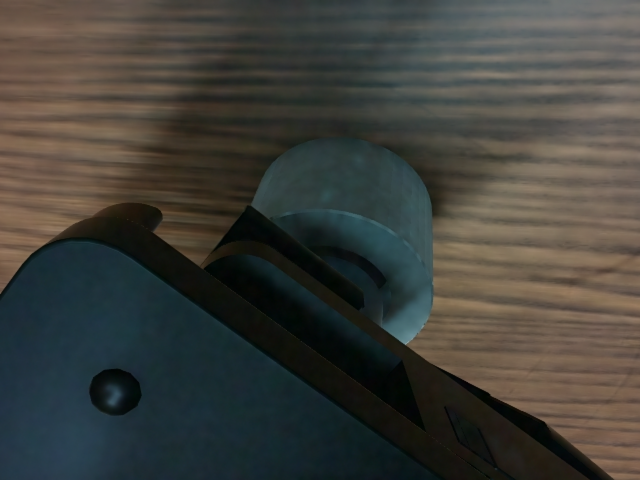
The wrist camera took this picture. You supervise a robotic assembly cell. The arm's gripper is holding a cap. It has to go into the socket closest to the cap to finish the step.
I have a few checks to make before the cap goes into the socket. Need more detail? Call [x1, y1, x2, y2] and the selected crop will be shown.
[210, 140, 450, 380]
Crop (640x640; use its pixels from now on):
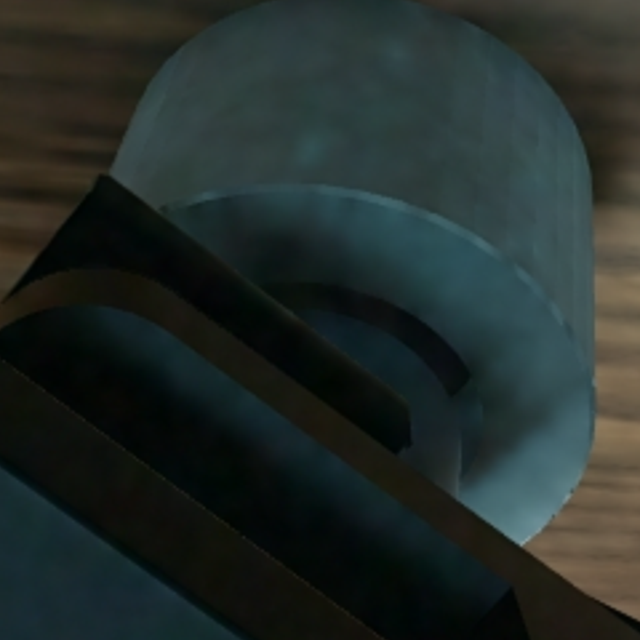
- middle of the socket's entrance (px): [312, 414]
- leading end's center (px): [306, 443]
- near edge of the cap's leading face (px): [332, 312]
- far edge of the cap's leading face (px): [283, 563]
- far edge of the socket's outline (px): [291, 525]
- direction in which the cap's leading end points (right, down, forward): [0.13, -0.46, 0.88]
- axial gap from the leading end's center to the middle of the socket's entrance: 6.3 mm
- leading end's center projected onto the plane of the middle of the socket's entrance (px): [314, 402]
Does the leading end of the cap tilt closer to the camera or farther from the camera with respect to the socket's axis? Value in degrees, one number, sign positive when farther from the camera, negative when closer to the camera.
11
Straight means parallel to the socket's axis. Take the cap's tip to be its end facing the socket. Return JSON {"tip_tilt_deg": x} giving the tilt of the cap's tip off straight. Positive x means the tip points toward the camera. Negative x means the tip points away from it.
{"tip_tilt_deg": -11}
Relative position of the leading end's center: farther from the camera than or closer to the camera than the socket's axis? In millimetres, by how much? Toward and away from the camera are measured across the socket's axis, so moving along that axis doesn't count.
closer, 1.8 mm
